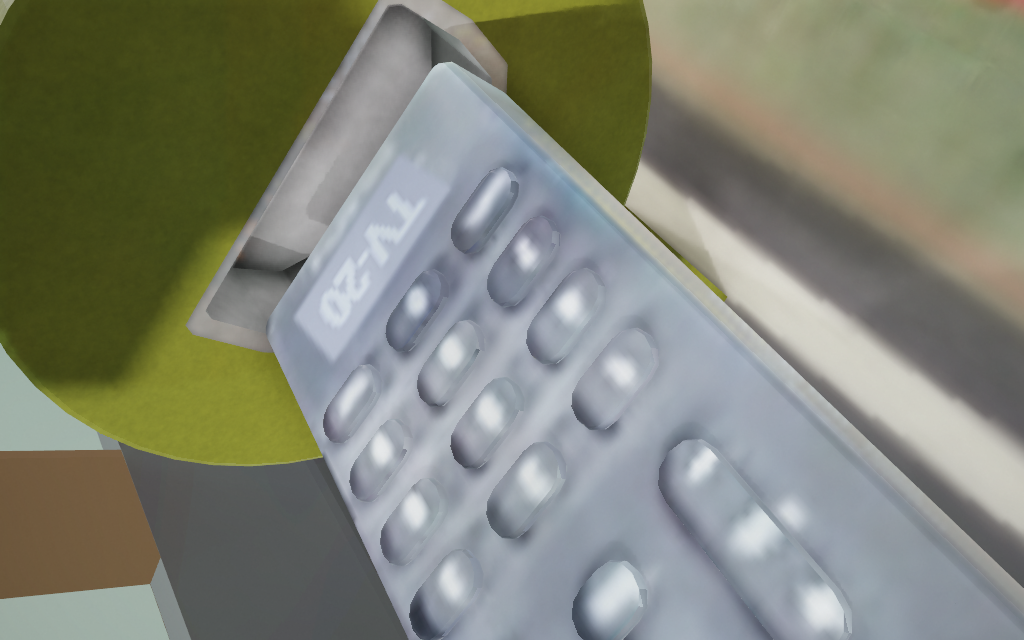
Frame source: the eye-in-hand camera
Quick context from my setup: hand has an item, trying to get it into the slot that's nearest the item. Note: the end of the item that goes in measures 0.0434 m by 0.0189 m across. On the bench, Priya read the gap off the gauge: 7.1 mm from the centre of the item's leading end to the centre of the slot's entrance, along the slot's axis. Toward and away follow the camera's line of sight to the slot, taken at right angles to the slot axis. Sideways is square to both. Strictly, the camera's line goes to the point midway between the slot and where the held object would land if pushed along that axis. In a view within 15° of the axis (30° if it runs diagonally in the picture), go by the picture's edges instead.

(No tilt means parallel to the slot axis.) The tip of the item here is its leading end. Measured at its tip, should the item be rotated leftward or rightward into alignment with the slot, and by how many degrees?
Leftward, 4°

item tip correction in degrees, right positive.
-4

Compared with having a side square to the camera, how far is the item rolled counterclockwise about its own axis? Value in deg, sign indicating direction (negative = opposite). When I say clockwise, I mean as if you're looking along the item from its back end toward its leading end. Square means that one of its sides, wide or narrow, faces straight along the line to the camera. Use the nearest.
+26

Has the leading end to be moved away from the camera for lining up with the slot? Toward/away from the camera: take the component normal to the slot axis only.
no

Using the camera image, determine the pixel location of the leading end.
[403, 222]

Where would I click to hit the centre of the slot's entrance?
[363, 195]

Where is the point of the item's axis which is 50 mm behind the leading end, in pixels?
[595, 491]

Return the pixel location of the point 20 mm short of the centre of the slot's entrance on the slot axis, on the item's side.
[431, 274]

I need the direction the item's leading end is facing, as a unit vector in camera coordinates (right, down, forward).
[-0.44, -0.59, 0.67]

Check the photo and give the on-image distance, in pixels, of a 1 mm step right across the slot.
7.5

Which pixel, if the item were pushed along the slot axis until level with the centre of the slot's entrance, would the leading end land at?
[380, 196]
